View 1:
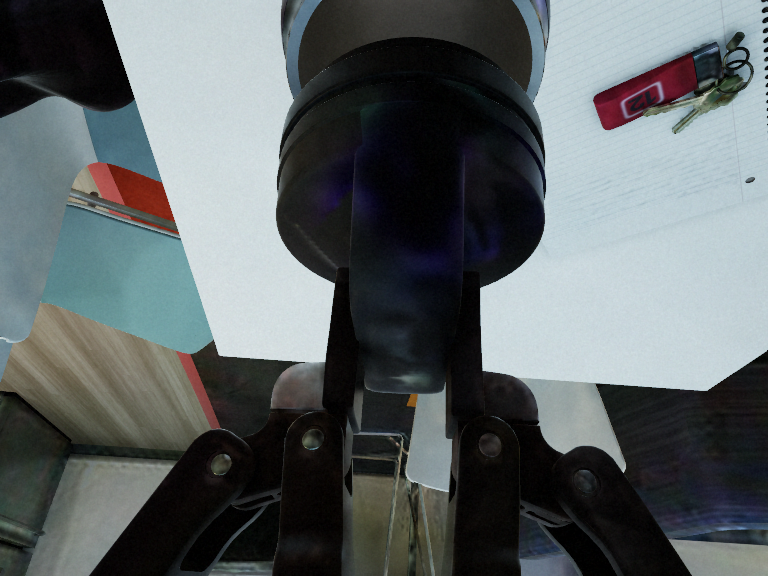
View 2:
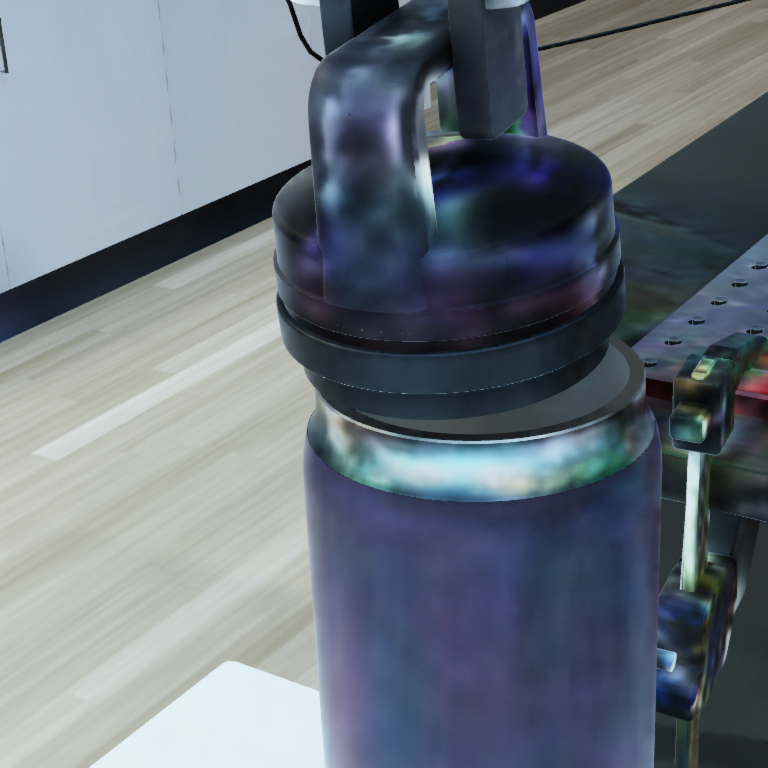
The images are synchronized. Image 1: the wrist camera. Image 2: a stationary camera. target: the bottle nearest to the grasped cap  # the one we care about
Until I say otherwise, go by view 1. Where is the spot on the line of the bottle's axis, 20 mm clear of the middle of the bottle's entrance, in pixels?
(414, 122)
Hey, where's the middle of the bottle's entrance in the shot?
(413, 79)
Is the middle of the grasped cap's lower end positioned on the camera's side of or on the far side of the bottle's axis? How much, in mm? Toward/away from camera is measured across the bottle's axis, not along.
Far side, 12.1 mm
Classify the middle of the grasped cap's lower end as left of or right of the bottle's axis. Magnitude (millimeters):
Left, 0.8 mm
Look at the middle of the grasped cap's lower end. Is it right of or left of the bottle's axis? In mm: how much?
Left, 0.8 mm
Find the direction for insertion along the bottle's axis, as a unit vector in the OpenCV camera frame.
[0.03, -0.83, 0.56]
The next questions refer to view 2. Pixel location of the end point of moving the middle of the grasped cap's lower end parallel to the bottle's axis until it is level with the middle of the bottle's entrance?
(456, 389)
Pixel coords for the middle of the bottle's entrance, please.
(479, 370)
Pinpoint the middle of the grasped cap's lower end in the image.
(455, 343)
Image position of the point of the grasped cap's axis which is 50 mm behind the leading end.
(434, 132)
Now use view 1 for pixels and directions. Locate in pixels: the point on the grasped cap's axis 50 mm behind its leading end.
(407, 275)
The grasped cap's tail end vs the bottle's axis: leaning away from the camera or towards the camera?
Away
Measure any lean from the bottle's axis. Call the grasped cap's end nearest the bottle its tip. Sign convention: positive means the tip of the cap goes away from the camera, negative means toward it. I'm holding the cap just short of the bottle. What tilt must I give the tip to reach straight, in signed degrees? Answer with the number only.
5.6
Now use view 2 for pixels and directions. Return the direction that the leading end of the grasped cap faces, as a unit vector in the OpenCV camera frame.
[0.11, 0.88, 0.47]
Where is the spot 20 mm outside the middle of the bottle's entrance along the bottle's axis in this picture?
(477, 290)
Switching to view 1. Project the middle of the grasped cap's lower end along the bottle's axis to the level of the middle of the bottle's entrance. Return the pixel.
(411, 112)
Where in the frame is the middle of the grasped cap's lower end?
(411, 136)
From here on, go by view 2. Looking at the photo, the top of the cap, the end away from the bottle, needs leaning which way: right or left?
right
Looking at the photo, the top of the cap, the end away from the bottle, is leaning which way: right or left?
left
